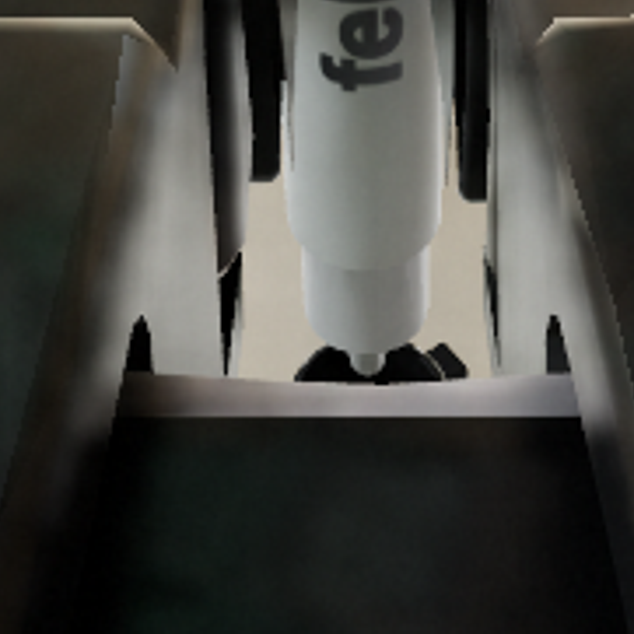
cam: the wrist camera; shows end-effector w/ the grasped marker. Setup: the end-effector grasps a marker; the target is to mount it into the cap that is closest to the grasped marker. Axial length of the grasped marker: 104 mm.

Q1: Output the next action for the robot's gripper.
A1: It's lined up and straight, so slide it straight in.
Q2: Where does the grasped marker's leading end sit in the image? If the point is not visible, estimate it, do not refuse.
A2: [367, 368]
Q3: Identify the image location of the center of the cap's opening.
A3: [370, 396]
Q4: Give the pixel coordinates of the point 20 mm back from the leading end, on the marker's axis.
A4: [363, 178]
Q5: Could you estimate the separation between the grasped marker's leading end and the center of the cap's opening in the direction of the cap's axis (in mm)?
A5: 3.2
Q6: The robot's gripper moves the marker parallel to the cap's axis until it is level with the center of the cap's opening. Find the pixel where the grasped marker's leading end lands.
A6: [367, 396]
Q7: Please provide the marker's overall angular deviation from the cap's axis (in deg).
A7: 0
